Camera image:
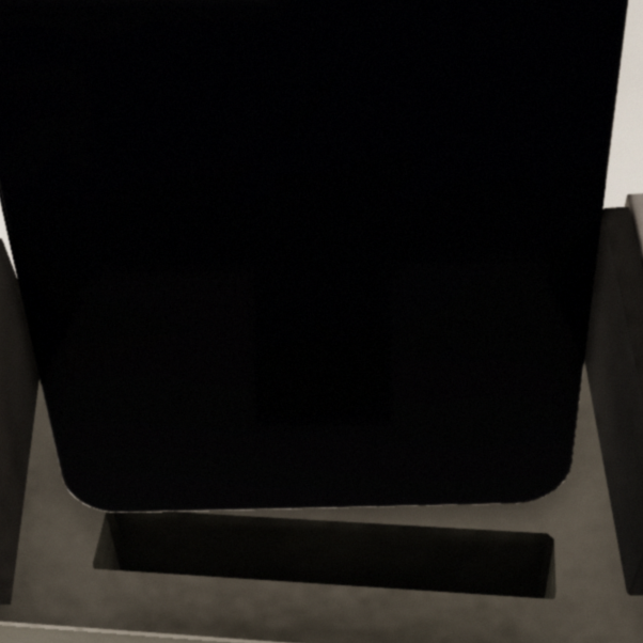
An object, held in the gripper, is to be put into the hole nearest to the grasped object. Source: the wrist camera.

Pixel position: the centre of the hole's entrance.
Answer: (320, 551)
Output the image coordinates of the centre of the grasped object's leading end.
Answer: (313, 483)
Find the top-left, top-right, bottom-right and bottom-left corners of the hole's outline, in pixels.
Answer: (106, 508), (553, 533), (556, 599), (91, 568)
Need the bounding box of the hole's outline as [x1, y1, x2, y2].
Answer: [91, 508, 556, 599]
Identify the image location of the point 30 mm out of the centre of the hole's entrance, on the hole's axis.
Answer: (312, 428)
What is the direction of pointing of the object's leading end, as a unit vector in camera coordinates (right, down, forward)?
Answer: [0.08, 0.77, 0.63]
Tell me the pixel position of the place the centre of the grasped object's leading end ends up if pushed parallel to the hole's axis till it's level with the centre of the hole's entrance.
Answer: (319, 561)
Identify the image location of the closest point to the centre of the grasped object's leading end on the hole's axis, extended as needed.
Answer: (315, 472)
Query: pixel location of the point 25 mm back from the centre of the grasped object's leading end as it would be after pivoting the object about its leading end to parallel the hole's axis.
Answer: (306, 366)
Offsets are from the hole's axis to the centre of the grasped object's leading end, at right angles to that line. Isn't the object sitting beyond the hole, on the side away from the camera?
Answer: No
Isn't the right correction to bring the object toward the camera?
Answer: No
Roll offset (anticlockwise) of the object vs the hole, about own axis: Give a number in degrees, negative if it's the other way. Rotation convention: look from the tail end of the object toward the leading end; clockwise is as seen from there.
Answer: 6
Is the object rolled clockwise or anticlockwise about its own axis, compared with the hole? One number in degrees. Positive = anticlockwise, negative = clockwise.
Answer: 6
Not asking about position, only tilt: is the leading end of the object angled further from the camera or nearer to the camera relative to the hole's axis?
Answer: Nearer
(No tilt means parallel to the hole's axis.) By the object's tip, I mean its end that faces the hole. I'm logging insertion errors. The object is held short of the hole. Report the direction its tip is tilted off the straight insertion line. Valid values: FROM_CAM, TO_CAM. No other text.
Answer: TO_CAM
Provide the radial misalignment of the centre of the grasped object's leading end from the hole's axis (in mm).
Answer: 2.0
